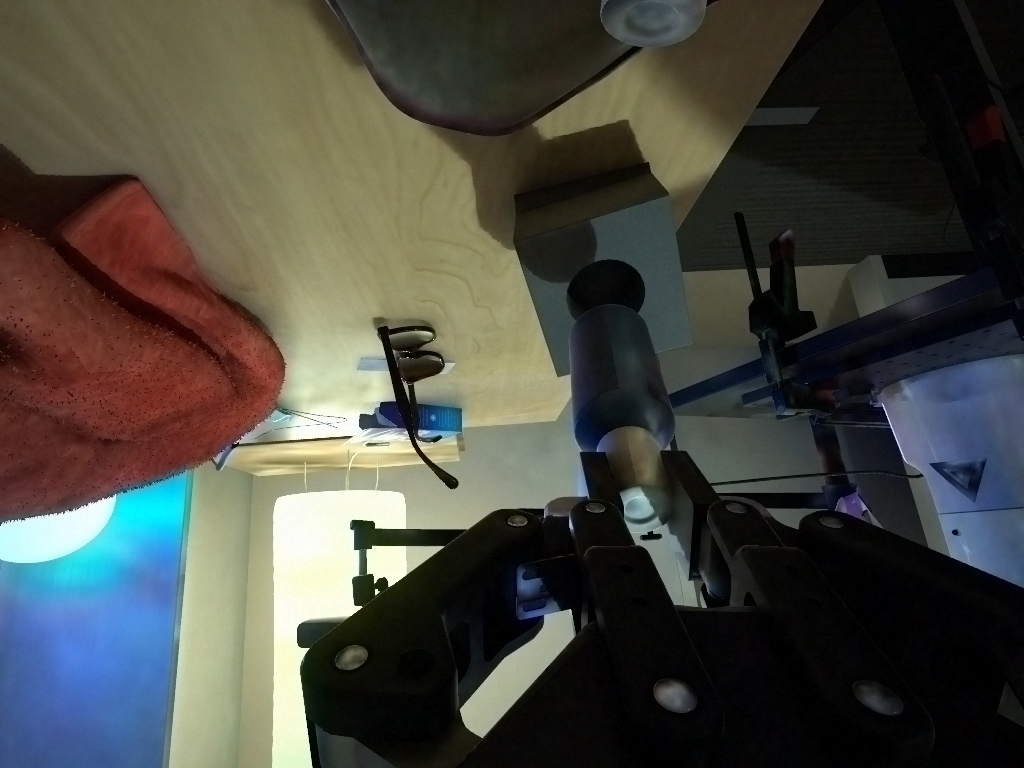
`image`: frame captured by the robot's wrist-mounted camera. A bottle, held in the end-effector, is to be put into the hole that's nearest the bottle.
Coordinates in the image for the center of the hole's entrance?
(605, 296)
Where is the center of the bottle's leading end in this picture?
(607, 337)
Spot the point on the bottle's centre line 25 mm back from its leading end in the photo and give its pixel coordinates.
(614, 366)
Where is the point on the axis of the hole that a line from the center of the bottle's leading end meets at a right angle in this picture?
(613, 324)
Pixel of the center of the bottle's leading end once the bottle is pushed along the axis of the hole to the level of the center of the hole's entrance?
(600, 308)
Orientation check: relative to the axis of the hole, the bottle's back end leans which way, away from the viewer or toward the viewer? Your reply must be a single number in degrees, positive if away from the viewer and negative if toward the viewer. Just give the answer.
1
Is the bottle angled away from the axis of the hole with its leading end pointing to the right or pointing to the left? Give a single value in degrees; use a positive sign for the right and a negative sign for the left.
1
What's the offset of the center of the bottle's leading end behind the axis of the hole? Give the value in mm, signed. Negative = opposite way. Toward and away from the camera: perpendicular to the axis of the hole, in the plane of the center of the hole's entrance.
5.6
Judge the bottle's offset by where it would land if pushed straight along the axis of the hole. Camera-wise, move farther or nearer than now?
Nearer
